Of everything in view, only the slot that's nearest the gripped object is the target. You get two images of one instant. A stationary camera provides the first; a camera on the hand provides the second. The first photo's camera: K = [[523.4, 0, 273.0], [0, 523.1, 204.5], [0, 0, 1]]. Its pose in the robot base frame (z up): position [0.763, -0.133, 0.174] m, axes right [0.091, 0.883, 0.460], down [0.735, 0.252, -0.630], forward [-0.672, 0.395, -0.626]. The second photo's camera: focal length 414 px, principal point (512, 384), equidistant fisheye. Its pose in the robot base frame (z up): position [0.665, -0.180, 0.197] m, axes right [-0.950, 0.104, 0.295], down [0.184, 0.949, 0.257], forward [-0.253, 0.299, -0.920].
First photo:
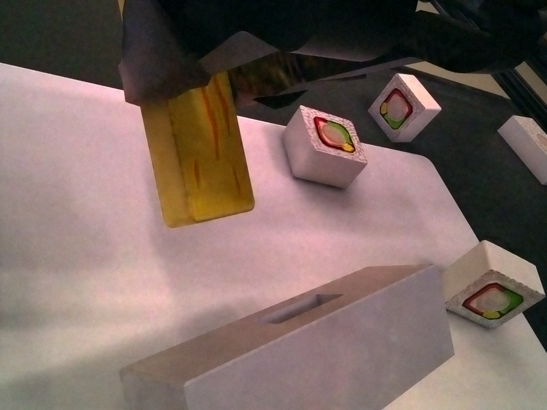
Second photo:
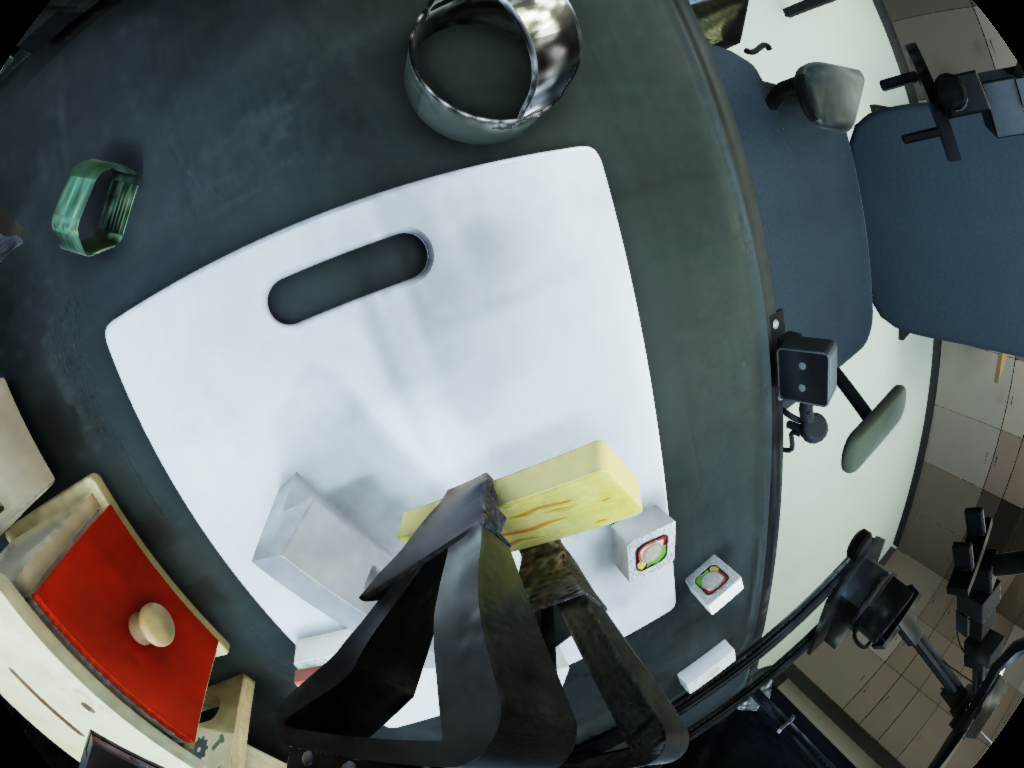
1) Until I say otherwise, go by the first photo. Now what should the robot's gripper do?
Twist the gripped object 10 deg clockwise, as seen from its tail end. Shift the gripped object 17.9 mm to the right. Then push it straight in.
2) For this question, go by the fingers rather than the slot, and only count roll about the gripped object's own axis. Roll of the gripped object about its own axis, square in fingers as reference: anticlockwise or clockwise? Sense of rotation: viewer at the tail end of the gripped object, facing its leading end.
anticlockwise
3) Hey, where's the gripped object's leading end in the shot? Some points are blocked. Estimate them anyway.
(213, 219)
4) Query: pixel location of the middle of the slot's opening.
(299, 307)
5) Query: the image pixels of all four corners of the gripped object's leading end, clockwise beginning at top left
(165, 229), (229, 215), (256, 210), (193, 224)
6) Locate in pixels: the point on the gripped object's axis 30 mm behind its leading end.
(190, 110)
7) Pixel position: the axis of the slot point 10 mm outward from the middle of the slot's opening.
(291, 271)
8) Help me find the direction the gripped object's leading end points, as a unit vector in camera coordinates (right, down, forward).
[0.20, 0.98, 0.01]
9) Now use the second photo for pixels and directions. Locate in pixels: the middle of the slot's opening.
(392, 593)
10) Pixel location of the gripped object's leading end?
(424, 540)
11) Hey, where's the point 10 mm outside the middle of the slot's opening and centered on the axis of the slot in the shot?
(408, 591)
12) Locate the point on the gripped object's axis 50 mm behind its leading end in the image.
(544, 505)
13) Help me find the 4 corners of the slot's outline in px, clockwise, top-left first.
(372, 564), (419, 597), (411, 619), (362, 588)
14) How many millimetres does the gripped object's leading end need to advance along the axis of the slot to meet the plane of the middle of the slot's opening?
28.2 mm
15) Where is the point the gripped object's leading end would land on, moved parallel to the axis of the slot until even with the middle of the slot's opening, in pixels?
(377, 552)
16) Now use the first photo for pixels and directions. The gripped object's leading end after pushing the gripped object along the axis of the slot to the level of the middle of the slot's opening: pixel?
(234, 321)
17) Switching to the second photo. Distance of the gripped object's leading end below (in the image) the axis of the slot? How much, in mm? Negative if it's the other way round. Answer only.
-17.6
